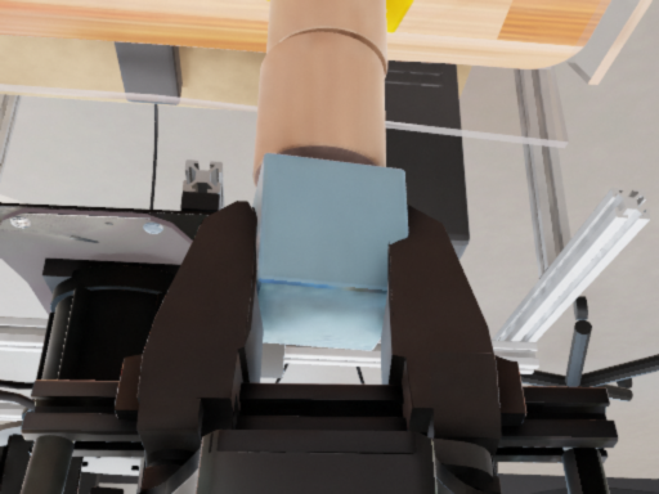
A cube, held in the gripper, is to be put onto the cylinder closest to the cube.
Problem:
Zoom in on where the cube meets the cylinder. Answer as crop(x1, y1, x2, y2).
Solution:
crop(240, 120, 500, 380)
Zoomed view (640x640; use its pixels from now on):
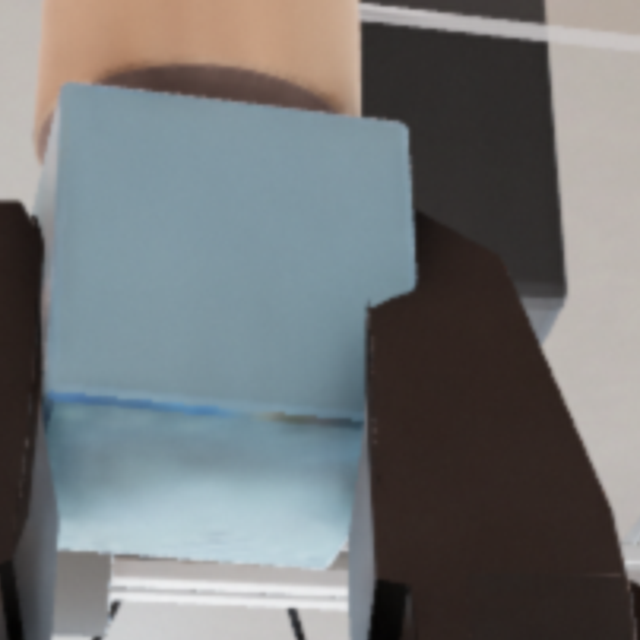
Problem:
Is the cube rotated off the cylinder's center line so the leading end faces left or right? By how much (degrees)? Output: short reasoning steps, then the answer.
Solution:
Leading end at [202, 194]
20 mm back along its center line: [199, 398]
If it were straight, that would be at [197, 400]
The difference has a component of 1.5 px right
At about 12.02 px/mm, that's 1.5 / 12.02 = 0.1 mm
Its back end leans asin(0.1 / 20) = 0° that way
So: 0 degrees
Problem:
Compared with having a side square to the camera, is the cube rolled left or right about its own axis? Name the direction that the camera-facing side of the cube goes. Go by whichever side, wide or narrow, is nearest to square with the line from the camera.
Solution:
Right
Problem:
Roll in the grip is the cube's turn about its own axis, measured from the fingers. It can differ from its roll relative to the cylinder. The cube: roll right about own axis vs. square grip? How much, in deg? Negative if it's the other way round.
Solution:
+11
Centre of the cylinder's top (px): [197, 156]
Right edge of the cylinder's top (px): [363, 160]
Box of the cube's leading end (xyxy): [19, 74, 409, 294]
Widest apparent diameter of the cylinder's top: 331 px
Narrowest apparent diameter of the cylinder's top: 177 px
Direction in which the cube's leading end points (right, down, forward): [0.01, -0.87, 0.48]
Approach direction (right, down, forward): [0.01, -0.89, 0.46]
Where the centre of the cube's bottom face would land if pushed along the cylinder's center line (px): [203, 161]
